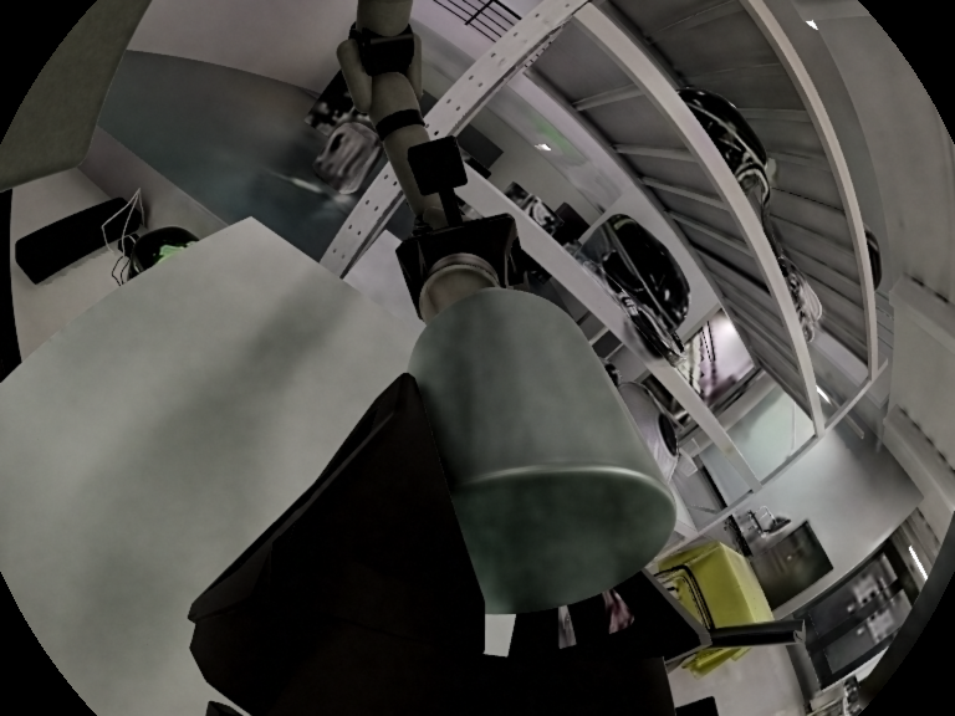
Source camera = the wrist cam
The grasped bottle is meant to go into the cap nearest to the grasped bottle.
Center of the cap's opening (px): (461, 305)
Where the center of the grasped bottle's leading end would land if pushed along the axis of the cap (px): (489, 297)
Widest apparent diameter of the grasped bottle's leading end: 84 px
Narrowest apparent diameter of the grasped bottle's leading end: 75 px
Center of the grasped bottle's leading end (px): (492, 326)
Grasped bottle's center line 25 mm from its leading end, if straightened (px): (495, 352)
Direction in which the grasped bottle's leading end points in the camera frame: [-0.03, -0.51, 0.86]

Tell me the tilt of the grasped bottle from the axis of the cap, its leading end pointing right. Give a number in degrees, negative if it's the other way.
-1.0
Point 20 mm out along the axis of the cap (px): (460, 319)

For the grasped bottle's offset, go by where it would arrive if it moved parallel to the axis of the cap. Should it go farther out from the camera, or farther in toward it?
Farther out from the camera, 4.7 mm.

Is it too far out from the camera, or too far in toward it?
Too far in toward the camera, 4.7 mm.
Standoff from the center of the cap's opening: 40.3 mm
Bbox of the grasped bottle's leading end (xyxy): [450, 287, 534, 362]
